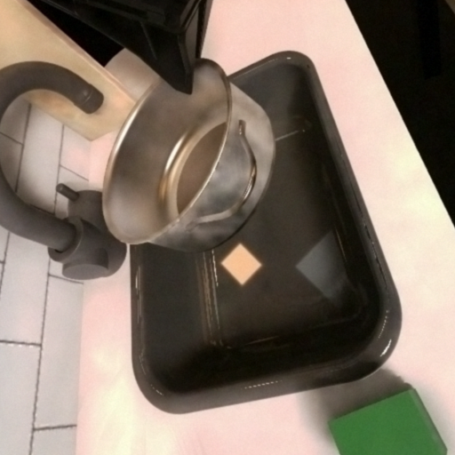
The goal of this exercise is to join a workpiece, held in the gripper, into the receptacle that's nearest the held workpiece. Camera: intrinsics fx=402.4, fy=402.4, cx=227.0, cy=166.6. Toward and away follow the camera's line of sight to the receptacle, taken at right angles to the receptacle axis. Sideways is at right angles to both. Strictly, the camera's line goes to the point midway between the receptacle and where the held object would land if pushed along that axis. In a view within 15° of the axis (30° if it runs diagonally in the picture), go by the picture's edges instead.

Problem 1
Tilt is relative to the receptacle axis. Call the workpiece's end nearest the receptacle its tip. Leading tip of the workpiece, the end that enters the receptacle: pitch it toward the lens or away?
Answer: Away
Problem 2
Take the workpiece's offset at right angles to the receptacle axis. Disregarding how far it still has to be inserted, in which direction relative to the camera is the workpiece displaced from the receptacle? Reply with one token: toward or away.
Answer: away
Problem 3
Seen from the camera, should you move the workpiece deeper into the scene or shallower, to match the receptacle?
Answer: Shallower
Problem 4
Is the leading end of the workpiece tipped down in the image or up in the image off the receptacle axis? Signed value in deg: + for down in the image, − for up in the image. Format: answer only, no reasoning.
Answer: -10
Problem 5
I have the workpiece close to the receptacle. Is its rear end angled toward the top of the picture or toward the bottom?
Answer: Bottom
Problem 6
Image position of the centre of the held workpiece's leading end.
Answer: (216, 175)
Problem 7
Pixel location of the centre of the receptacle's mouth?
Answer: (229, 206)
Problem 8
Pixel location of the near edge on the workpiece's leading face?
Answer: (256, 209)
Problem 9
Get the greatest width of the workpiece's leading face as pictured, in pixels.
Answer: 145 px
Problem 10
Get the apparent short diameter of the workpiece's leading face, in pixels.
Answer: 90 px
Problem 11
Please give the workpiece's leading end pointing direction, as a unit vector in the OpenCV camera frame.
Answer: [0.68, 0.37, 0.63]
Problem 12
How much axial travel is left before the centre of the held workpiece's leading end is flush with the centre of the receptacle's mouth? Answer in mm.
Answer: 21.1 mm
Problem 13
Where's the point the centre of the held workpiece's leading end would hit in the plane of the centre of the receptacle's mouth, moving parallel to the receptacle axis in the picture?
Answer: (230, 186)
